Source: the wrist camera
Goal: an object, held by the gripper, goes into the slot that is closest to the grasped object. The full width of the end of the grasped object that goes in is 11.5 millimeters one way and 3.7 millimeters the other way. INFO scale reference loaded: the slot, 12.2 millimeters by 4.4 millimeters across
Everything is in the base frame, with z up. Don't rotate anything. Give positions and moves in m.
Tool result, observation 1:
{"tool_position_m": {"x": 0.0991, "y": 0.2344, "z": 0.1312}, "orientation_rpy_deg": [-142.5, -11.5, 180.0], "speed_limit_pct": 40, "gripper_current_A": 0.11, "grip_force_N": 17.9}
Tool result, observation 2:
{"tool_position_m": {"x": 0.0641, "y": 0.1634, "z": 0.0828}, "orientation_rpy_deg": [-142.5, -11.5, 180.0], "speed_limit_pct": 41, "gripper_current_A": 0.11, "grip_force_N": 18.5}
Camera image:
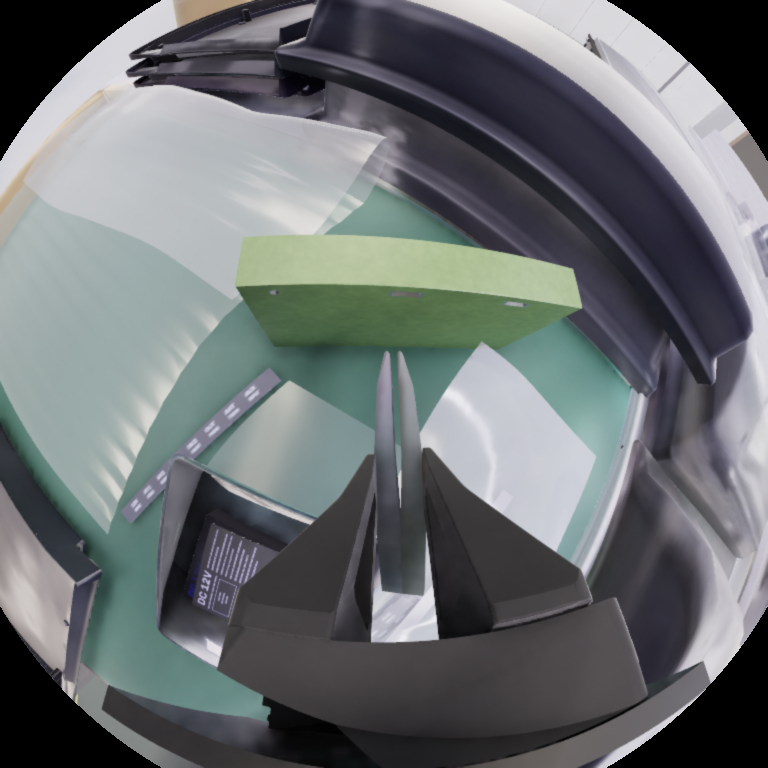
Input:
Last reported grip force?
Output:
18.5 N
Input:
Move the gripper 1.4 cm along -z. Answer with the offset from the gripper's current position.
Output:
{"x": 0.0000, "y": 0.0000, "z": -0.0140}
